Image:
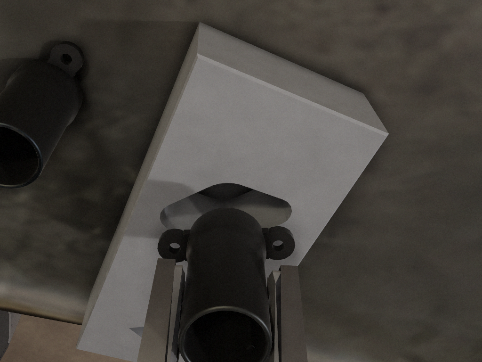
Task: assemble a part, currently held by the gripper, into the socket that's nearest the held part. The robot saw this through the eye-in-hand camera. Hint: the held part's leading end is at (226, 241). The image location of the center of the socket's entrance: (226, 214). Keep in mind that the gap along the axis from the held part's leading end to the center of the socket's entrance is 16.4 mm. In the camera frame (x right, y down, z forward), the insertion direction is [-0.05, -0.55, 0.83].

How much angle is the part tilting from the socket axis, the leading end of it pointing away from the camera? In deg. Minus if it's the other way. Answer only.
+10
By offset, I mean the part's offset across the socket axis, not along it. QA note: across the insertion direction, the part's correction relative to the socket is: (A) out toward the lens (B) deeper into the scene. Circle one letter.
B
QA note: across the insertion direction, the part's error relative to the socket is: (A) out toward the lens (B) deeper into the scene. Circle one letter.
A
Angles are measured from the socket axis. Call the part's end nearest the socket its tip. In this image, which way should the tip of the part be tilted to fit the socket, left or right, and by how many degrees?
Left, 2 degrees
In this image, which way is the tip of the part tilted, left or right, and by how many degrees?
Right, 2 degrees
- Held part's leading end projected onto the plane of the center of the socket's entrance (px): (225, 209)
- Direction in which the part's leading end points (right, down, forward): [-0.02, -0.41, 0.91]
